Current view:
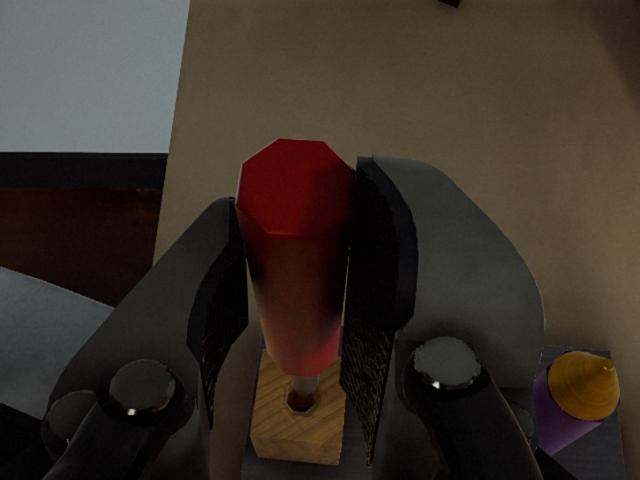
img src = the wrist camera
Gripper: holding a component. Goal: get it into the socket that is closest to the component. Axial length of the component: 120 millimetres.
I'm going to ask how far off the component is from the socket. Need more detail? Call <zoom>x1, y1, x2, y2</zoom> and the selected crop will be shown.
<zoom>230, 350, 350, 470</zoom>
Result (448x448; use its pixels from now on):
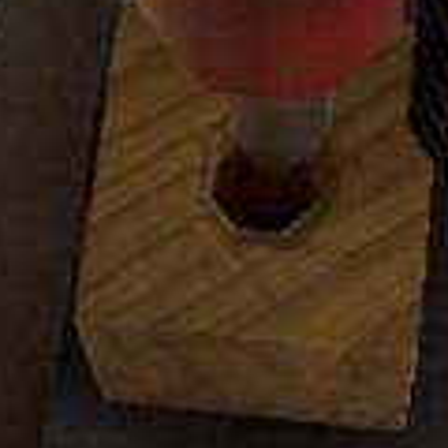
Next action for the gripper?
Tilt the component's top 3 deg away from the camera, pivoting on its lower end. Shift the component 1.8 mm left. Then slide it straight in.
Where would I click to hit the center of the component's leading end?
(282,117)
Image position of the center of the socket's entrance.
(263,168)
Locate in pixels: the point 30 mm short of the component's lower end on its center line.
(277,15)
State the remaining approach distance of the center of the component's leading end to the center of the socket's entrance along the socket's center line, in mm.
14.9 mm
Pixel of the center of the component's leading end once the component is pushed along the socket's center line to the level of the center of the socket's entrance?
(283,167)
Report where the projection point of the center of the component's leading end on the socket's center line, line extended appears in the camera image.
(261,118)
